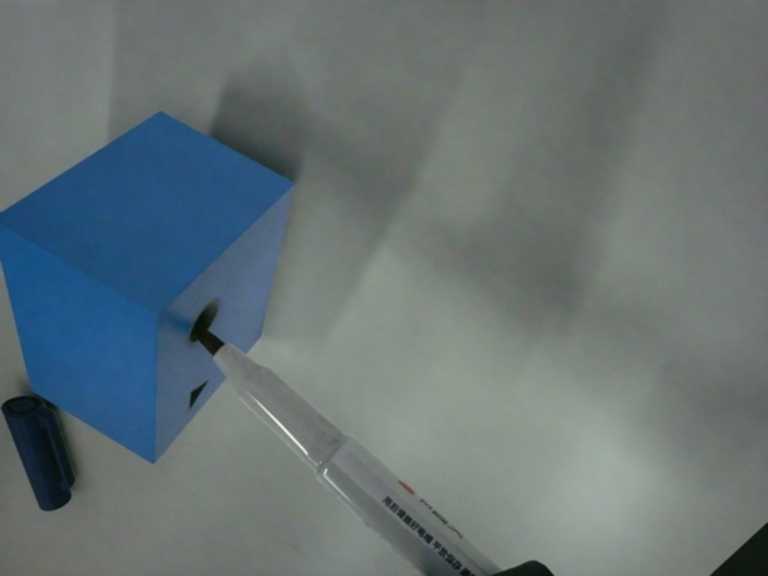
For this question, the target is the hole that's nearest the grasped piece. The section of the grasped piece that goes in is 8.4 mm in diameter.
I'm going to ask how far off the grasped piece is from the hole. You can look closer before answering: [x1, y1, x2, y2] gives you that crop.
[90, 230, 340, 480]
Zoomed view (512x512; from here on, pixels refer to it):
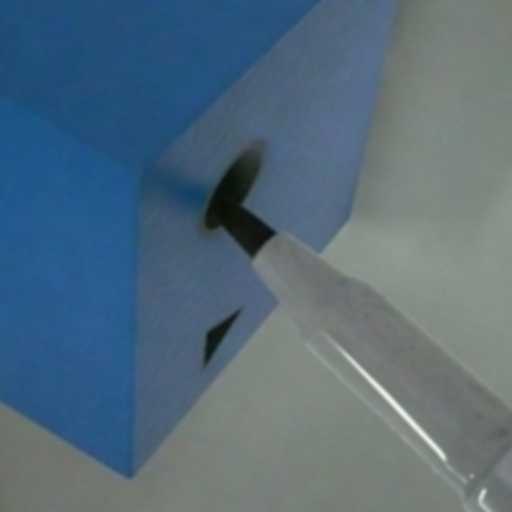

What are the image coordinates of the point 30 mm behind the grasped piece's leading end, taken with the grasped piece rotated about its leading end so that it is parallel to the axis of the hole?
[491, 360]

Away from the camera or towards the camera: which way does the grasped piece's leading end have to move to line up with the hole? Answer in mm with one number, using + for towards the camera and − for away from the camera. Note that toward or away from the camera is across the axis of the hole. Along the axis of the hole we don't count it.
-3.0

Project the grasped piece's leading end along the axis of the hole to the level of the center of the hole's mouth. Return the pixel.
[214, 200]

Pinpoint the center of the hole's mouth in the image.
[233, 189]

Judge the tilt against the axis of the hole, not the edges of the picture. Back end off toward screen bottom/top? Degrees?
Toward screen bottom, 12°

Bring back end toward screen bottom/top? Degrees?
Toward screen top, 12°

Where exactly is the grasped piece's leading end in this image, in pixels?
[216, 201]

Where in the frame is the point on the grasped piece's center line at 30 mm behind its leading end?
[450, 417]

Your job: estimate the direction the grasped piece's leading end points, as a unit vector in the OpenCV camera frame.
[-0.75, -0.64, 0.14]
